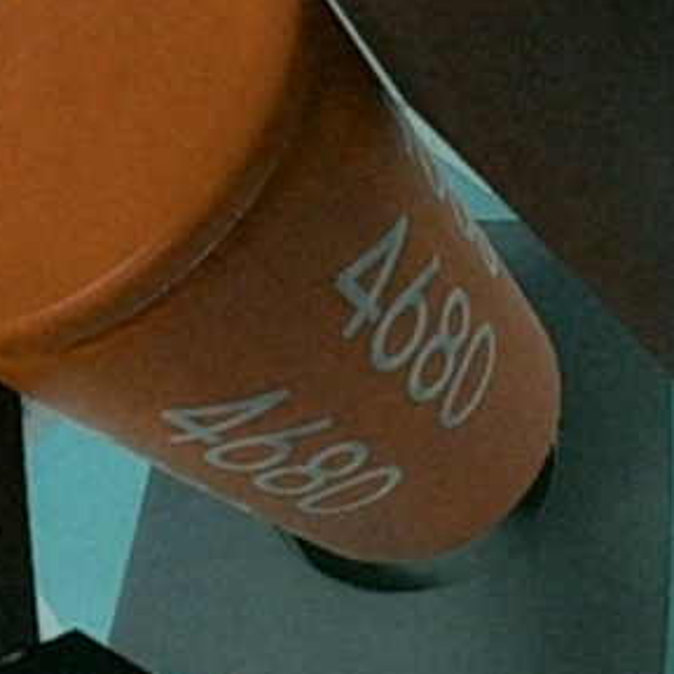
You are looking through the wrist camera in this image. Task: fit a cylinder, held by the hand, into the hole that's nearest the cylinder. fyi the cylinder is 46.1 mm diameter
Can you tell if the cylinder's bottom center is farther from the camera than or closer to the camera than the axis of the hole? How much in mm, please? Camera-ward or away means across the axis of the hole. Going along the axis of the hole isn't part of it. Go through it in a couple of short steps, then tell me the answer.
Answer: Bottom at (405, 410), hole at (405, 446)
Gap along the axis ≈ 23.6 mm
Pushed straight in, it lands at (423, 456)
Its miss has a component of 16.2 px closer to the camera
Scale that way ≈ 5.48 px/mm
Offset = 16.2 / 5.48 = 3.0 mm
=> Closer, 3.0 mm
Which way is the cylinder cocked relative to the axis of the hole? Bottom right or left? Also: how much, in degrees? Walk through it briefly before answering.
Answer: Bottom at (405, 410)
50 mm back along its center line: (230, 254)
If it were straight, that would be at (340, 240)
The difference has a component of 108.8 px left
At about 9.83 px/mm, that's 108.8 / 9.83 = 11.1 mm
Its rear end leans asin(11.1 / 50) = 13° that way, so its bottom points right
=> Right, 13°
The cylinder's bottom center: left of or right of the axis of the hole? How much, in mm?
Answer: Right, 2.1 mm
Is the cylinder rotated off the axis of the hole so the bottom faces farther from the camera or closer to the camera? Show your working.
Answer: Bottom at (405, 410)
50 mm back along its center line: (230, 254)
If it were straight, that would be at (340, 240)
The difference has a component of 34.6 px farther from the camera
At about 8.17 px/mm, that's 34.6 / 8.17 = 4.2 mm
Its rear end leans asin(4.2 / 50) = 5° that way, so its bottom points closer to the camera
=> Closer
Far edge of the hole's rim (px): (356, 324)
